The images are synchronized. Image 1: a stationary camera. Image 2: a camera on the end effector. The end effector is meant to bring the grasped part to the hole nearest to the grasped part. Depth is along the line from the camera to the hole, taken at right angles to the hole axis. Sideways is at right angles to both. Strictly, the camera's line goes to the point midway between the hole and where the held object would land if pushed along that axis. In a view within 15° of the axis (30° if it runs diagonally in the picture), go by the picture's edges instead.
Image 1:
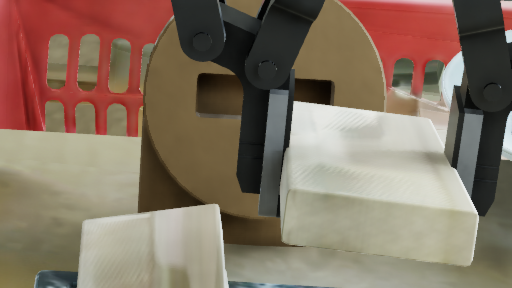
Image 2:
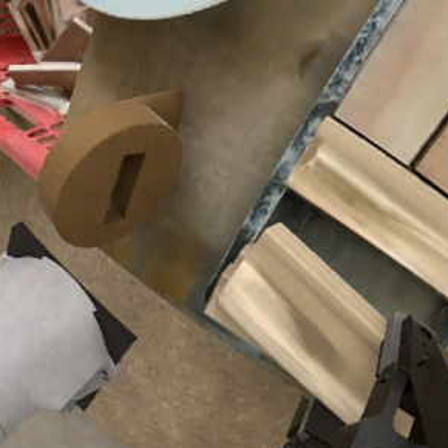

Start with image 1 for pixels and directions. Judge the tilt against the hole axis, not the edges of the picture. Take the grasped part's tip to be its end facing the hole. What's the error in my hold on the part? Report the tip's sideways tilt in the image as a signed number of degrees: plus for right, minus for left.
2.6°
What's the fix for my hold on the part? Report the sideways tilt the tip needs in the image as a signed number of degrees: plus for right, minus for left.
-2.6°
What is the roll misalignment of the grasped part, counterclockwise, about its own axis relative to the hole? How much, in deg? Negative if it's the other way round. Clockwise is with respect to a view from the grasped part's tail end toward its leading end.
-3.7
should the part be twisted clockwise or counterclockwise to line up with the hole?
counterclockwise
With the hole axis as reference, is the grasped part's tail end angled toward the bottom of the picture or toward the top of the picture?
down
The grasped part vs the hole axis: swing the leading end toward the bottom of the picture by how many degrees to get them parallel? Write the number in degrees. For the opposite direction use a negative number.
3.3
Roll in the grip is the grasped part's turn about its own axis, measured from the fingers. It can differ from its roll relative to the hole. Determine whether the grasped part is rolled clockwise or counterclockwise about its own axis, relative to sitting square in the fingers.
clockwise
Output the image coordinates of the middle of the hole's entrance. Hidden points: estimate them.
(265,98)
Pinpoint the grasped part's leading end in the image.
(354,130)
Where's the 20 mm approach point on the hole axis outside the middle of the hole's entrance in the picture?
(267,103)
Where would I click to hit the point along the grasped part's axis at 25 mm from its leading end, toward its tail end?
(358,144)
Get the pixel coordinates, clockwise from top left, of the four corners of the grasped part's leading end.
(283,99), (432,118), (425,162), (277,143)
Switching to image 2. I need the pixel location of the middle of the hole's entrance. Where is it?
(123,190)
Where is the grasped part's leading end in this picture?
(246,262)
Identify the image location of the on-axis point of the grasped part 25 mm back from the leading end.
(286,302)
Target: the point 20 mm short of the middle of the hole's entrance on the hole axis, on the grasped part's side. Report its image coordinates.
(143,212)
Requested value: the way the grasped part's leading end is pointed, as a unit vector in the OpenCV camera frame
[-0.72, -0.67, 0.15]
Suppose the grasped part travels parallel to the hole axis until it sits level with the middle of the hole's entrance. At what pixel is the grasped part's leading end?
(137,153)
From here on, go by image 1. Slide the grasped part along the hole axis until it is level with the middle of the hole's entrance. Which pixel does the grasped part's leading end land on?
(333,105)
